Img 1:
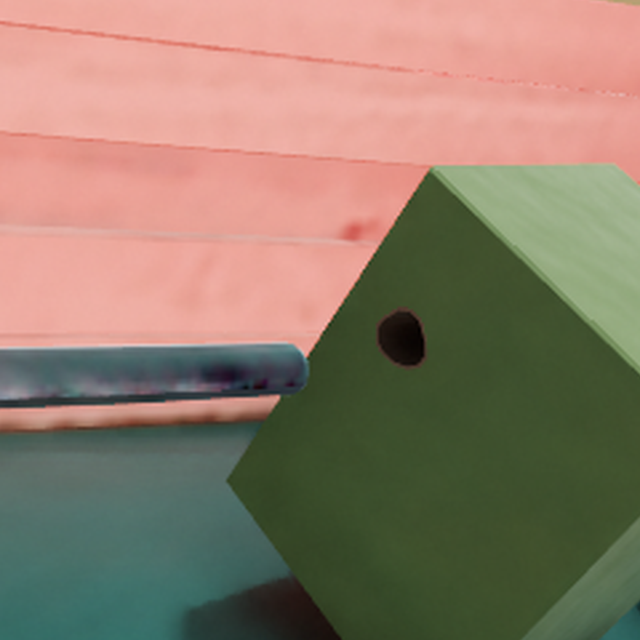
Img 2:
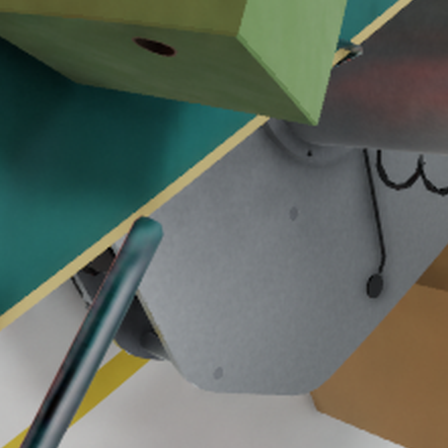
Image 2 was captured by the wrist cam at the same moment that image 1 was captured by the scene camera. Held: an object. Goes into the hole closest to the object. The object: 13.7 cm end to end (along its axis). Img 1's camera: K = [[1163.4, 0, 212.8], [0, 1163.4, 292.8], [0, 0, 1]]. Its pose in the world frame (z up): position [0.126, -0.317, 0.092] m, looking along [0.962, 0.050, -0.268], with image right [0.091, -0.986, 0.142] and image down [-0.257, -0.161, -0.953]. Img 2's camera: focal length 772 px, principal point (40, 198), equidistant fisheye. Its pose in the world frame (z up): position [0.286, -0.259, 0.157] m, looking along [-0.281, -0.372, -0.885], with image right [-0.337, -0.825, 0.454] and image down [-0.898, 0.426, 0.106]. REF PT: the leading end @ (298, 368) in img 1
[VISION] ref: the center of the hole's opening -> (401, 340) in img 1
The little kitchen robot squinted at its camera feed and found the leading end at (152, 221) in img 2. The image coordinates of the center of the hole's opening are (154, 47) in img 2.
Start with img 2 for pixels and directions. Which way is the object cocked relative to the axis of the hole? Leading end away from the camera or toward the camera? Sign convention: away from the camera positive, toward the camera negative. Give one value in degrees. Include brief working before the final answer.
If it were straight, the object would be seen about 87° from end-on
It's seen about 78° from end-on
Its rear end leans 87 - 78 = 9° toward the camera, so its leading end points away from the camera
Answer: 9
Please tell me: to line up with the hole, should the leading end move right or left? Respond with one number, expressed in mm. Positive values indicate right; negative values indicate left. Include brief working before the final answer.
Leading end at (152, 221), hole at (154, 47)
Gap along the axis ≈ 28.0 mm
Pushed straight in, it lands at (199, 64)
Its miss has a component of 47.9 px right
Scale that way ≈ 5.89 px/mm
Offset = 47.9 / 5.89 = 8.1 mm
Answer: -8.1
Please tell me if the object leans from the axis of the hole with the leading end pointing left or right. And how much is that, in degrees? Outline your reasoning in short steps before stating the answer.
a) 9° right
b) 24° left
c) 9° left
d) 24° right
Leading end at (152, 221)
30 mm back along its center line: (72, 384)
If it were straight, that would be at (97, 392)
The difference has a component of 27.0 px left
At about 6.06 px/mm, that's 27.0 / 6.06 = 4.5 mm
Its rear end leans asin(4.5 / 30) = 9° that way, so its leading end points right
Answer: a
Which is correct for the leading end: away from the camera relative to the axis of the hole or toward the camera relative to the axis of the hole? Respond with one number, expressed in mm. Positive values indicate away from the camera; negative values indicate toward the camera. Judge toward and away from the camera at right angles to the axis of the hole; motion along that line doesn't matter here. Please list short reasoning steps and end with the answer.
Img 2: leading end at (152, 221), hole at (154, 47)
Img 1: leading end at (298, 368), hole at (401, 340)
Let g be the gap along the axis, d the offset away from img 2's camera, and s the offset to the right in img 2
s ≈ 8.1 mm
In img 2 it looks 27.5 mm out along the axis: 0.96 g + 0.27 d - 0.01 s = 27.5
In img 1 it looks 1.0 mm across the axis (down is positive): 0.99 d - 0.13 s = 1.0
Solving: g = 28.1 mm, d = 2.1 mm
Answer: 2.1
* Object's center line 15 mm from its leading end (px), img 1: (174, 372)
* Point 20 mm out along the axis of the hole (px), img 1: (292, 360)
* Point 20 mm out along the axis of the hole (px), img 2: (120, 159)
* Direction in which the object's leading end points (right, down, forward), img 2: [0.45, -0.88, 0.17]
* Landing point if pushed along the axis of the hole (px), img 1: (456, 339)
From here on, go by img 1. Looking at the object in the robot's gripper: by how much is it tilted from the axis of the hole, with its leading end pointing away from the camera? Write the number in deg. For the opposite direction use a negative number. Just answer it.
-10
